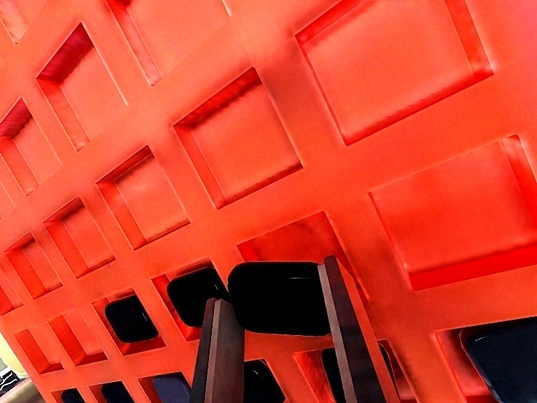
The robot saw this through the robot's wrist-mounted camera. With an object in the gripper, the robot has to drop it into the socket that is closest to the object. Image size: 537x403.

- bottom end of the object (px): [283, 290]
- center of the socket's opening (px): [297, 271]
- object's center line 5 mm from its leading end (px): [282, 299]
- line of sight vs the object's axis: 46°
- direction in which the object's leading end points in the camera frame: [0.16, -0.44, 0.88]
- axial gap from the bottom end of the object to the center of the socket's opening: 21 mm
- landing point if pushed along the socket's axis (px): [294, 266]
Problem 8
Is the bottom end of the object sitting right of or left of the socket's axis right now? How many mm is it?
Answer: left, 2 mm
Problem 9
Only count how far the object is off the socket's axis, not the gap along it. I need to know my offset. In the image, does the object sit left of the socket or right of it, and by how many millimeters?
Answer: Left of it, 2 mm
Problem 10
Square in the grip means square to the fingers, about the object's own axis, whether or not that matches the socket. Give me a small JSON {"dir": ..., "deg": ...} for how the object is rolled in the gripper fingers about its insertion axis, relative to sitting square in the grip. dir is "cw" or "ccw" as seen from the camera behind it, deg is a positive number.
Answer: {"dir": "cw", "deg": 24}
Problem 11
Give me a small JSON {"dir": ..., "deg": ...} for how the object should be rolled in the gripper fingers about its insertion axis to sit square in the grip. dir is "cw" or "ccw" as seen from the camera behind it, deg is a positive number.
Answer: {"dir": "ccw", "deg": 24}
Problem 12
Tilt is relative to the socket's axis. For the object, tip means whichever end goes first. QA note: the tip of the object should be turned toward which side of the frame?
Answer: Right
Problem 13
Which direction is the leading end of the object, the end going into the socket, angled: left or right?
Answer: left
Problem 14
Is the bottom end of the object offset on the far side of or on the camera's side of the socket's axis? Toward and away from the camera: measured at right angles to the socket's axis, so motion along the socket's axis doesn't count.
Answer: camera's side
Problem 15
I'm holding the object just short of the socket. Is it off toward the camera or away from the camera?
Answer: It's off toward the camera.
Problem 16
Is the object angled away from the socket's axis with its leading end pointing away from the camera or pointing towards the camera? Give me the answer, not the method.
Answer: towards
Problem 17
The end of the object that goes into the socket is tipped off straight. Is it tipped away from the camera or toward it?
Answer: toward
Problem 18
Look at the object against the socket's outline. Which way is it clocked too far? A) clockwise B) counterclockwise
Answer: A
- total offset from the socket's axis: 3 mm
